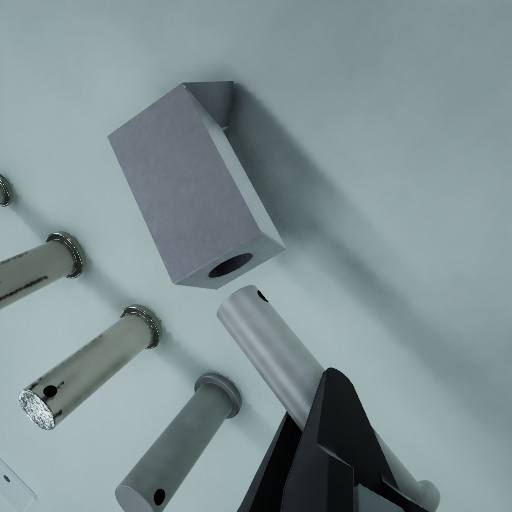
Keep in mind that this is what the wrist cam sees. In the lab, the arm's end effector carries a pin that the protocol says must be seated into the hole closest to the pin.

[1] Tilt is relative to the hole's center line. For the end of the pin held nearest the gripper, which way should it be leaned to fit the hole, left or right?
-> left
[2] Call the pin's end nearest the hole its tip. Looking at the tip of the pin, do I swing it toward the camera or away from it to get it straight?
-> Toward
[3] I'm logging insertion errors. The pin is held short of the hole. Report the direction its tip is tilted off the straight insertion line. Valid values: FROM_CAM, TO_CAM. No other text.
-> FROM_CAM
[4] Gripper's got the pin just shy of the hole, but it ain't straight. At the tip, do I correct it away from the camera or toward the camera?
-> Toward
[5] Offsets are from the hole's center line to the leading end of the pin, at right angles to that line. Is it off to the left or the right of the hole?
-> left
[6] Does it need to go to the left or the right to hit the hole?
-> right
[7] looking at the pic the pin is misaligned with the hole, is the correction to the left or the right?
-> to the right
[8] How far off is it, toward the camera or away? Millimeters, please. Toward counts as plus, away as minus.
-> +2.2 mm
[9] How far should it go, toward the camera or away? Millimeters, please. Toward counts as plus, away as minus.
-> -2.2 mm
